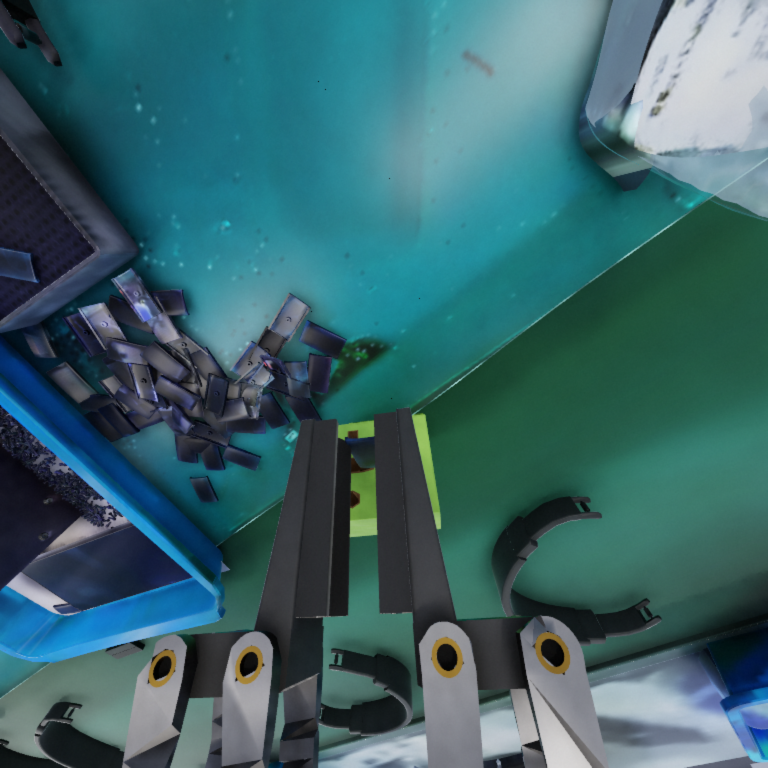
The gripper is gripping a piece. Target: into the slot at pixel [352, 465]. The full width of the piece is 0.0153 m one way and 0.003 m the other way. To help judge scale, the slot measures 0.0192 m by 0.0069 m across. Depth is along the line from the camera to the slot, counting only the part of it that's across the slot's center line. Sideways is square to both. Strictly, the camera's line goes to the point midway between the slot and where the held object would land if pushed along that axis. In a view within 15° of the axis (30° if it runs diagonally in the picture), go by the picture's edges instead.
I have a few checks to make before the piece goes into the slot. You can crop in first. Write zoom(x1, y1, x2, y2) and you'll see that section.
zoom(300, 350, 500, 550)
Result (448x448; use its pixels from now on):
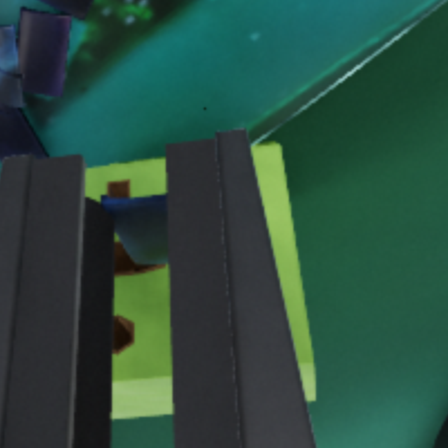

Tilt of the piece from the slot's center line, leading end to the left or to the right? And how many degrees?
0°

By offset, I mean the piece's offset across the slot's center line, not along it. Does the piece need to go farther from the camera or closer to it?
Farther from the camera, by 13 mm.

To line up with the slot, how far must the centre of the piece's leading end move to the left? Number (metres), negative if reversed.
0.010

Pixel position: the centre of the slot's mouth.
[118, 258]

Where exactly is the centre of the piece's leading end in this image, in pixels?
[172, 257]

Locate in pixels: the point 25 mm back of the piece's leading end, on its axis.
[147, 203]

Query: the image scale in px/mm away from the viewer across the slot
4.1

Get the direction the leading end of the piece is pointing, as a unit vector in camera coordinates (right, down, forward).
[0.15, 0.58, 0.80]

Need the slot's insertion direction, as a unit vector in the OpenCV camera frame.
[0.16, 0.58, 0.80]

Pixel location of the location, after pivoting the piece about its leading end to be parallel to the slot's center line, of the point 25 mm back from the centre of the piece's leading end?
[146, 203]

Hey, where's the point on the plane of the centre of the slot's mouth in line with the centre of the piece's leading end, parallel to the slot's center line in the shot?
[184, 283]
